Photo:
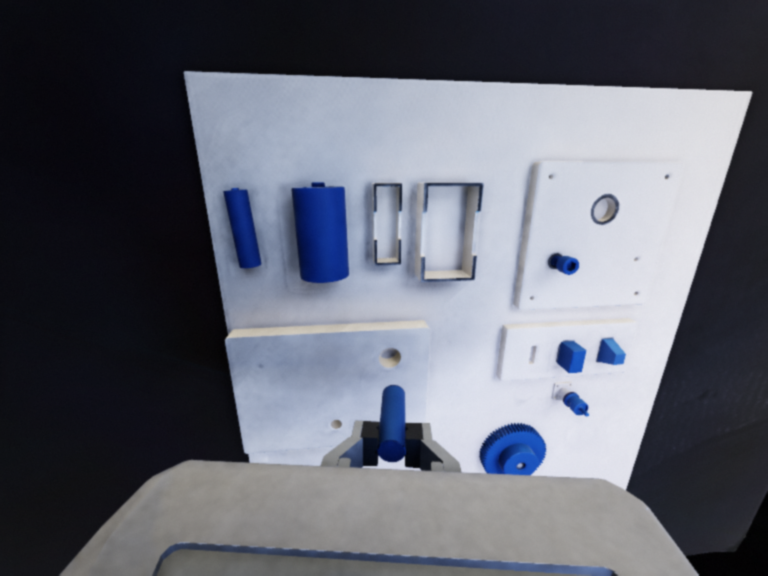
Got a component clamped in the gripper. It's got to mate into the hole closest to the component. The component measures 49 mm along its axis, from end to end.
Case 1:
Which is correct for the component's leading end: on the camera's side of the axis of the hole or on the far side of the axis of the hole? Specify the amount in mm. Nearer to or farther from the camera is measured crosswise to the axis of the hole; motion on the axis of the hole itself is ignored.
7.7 mm to the far side

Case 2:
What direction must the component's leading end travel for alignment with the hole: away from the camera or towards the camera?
towards

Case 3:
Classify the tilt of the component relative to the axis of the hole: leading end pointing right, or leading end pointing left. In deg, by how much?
10° right

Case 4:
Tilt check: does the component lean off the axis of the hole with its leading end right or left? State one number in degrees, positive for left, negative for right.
-10

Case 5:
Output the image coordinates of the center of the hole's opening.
[389, 358]

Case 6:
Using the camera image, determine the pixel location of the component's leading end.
[393, 394]

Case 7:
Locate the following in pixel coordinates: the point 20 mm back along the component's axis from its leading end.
[393, 414]

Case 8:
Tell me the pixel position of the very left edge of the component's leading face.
[382, 395]

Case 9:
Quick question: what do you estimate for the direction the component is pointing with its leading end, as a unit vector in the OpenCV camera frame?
[0.05, -0.33, 0.94]

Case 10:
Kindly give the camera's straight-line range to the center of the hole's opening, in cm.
25.5 cm

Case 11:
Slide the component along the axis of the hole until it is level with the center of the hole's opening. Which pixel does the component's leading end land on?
[387, 367]

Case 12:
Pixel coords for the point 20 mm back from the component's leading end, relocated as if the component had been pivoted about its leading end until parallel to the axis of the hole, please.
[398, 413]

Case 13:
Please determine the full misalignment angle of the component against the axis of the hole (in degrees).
10
